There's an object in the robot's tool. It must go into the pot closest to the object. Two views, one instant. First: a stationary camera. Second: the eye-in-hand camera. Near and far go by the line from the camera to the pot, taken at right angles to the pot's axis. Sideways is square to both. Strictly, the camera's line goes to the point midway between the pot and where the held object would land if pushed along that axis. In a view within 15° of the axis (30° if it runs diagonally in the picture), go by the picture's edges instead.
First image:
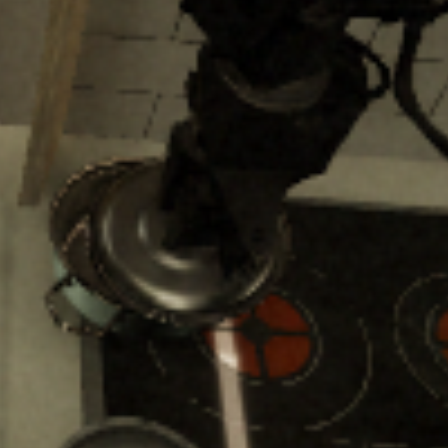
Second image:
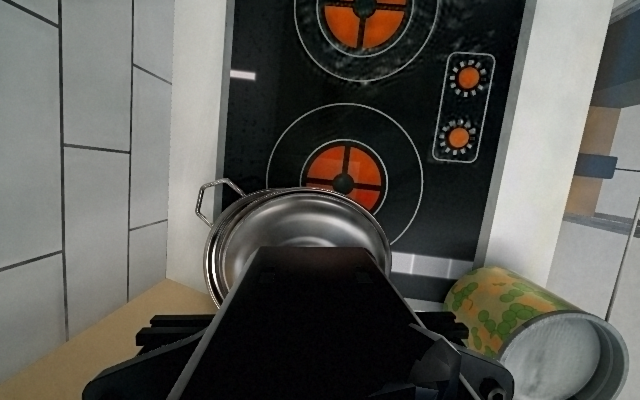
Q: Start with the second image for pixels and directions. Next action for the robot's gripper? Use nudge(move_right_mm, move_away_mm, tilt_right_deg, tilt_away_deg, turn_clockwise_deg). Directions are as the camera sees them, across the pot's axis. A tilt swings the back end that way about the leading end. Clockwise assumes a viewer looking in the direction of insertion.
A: nudge(-12.2, 14.8, -12, -9, 0)
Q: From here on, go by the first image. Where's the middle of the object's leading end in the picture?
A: (185, 236)
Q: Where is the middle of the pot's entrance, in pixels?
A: (151, 231)
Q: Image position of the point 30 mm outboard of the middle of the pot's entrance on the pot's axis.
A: (165, 189)
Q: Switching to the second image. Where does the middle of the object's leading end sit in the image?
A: (306, 268)
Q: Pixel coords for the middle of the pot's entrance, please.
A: (281, 270)
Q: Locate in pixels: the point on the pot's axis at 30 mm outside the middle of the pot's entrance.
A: (268, 294)
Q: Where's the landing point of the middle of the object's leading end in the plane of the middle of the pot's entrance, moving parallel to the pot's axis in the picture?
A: (310, 257)
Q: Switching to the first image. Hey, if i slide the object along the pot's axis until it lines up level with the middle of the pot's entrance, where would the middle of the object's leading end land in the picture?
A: (177, 259)
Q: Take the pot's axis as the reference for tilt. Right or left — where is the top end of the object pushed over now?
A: It is pushed over to the left.
